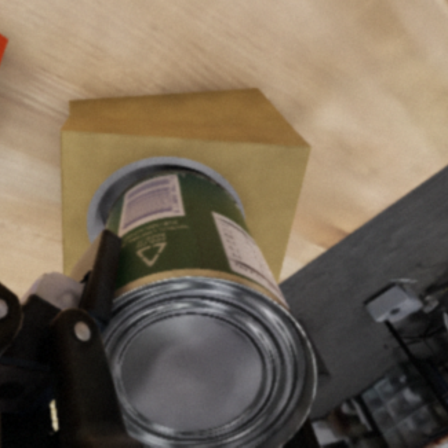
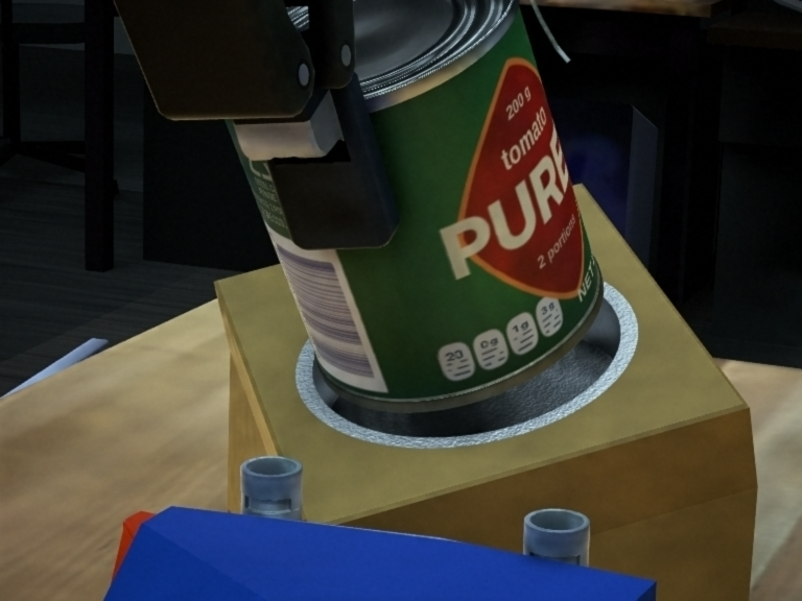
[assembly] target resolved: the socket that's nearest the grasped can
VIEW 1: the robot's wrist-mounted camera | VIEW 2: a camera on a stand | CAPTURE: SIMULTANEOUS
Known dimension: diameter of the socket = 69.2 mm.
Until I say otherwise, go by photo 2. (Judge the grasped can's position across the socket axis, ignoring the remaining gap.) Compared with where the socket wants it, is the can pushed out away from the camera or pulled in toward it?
Pushed out
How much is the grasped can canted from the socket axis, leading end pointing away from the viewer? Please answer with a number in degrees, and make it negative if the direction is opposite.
2
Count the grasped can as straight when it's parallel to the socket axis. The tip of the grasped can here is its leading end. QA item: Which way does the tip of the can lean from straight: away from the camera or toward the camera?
The tip leans 2° away from the camera.
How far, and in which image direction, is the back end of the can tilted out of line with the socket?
7° to the left
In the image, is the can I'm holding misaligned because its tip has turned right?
Yes
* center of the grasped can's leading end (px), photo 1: (174, 235)
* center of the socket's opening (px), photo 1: (165, 227)
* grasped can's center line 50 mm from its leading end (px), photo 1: (183, 313)
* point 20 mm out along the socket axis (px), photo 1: (166, 256)
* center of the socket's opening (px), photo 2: (465, 347)
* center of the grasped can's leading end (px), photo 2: (459, 320)
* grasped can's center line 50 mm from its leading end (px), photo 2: (394, 131)
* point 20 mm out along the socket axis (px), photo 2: (451, 270)
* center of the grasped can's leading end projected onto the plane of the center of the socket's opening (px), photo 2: (462, 337)
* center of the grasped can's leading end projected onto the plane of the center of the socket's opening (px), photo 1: (174, 228)
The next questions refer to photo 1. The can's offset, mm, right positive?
4.3 mm
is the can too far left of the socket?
no
